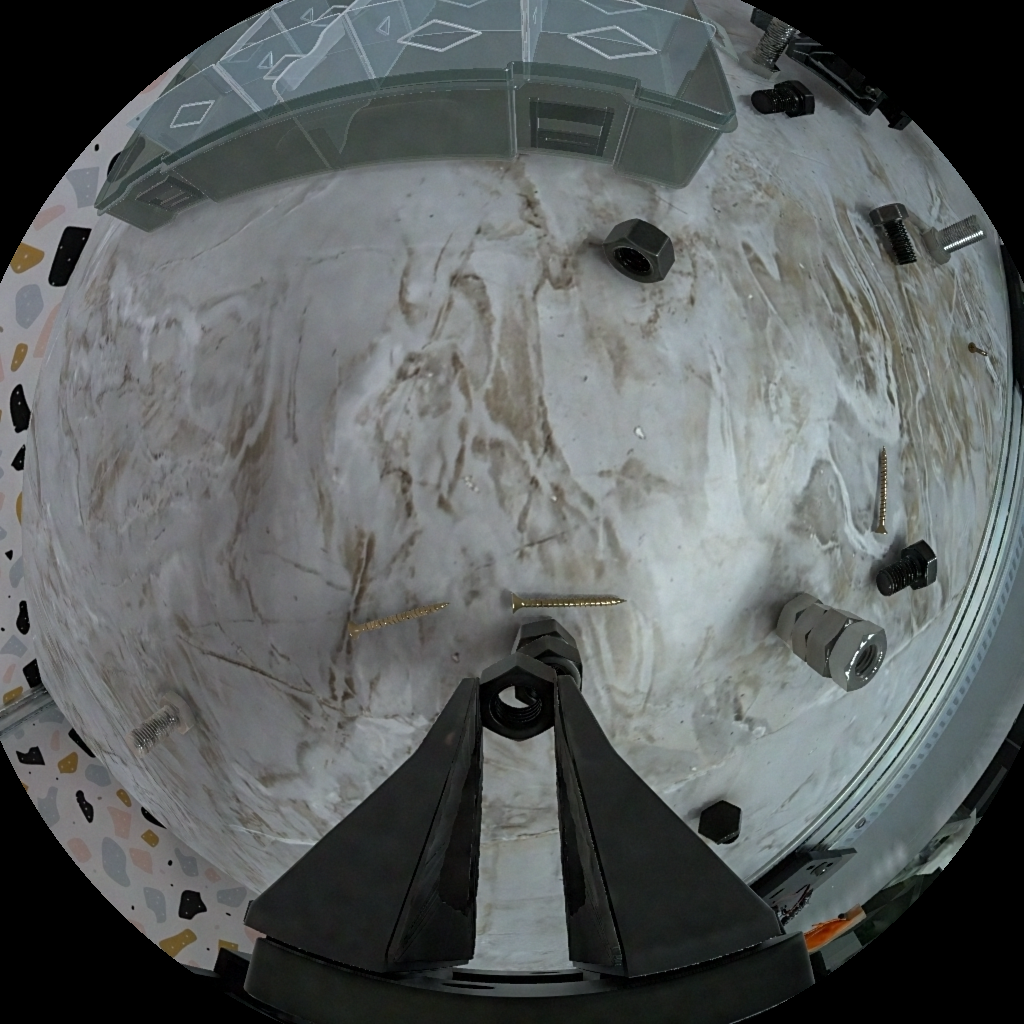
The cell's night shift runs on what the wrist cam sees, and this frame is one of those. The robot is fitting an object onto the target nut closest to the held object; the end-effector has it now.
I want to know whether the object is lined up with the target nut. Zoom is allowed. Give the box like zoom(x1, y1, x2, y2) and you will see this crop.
zoom(470, 570, 670, 770)
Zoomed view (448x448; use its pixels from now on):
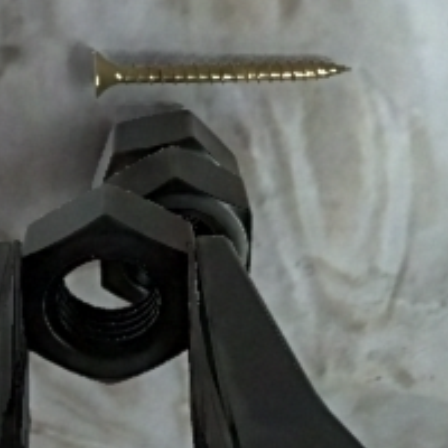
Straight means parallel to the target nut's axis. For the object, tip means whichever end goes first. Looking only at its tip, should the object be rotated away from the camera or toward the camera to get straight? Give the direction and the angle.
Toward the camera, 7°
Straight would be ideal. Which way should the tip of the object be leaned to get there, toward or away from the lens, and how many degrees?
Toward the lens, 7°
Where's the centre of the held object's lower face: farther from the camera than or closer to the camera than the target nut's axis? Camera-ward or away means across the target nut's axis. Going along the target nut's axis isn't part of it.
Closer
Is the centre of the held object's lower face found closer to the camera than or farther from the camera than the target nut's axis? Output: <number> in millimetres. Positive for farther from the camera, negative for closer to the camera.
-2.7
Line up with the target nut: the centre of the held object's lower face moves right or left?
Right
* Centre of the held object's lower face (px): [110, 264]
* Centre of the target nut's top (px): [175, 255]
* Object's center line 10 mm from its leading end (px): [108, 300]
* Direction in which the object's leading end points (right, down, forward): [0.04, -0.01, 1.00]
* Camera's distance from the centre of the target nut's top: 12.2 cm
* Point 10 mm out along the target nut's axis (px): [179, 297]
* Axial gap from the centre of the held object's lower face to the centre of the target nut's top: 5.8 mm
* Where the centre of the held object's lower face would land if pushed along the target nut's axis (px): [110, 241]
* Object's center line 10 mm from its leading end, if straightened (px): [108, 308]
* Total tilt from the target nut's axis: 7°
